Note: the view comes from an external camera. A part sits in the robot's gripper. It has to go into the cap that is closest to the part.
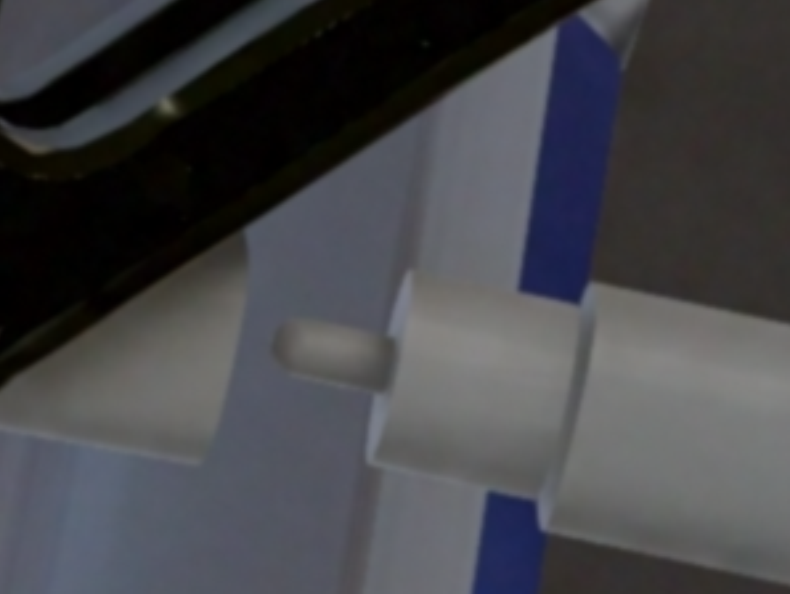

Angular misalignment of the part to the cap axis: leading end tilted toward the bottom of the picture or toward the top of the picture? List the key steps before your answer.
Leading end at (271, 341)
20 mm back along its center line: (648, 423)
If it were straight, that would be at (644, 408)
The difference has a component of 14.0 px toward the bottom of the picture
At about 19.27 px/mm, that's 14.0 / 19.27 = 0.7 mm
Its back end leans asin(0.7 / 20) = 2° that way, so its leading end points toward the top of the picture
Answer: Up
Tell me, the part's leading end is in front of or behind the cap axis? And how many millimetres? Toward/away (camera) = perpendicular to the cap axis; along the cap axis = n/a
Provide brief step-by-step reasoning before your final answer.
Leading end at (271, 341), cap at (214, 338)
Gap along the axis ≈ 2.9 mm
Pushed straight in, it lands at (216, 331)
Its miss has a component of 0.5 px toward the viewer
Scale that way ≈ 3.51 px/mm
Offset = 0.5 / 3.51 = 0.1 mm
Answer: 0.1 mm in front
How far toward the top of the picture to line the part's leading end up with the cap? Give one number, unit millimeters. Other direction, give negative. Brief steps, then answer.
Leading end at (271, 341), cap at (214, 338)
Gap along the axis ≈ 2.9 mm
Pushed straight in, it lands at (216, 331)
Its miss has a component of 7.9 px toward the top of the picture
Scale that way ≈ 19.32 px/mm
Offset = 7.9 / 19.32 = 0.4 mm
Answer: -0.4
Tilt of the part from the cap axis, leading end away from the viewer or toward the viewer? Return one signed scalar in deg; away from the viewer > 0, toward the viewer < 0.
6
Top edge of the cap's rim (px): (234, 232)
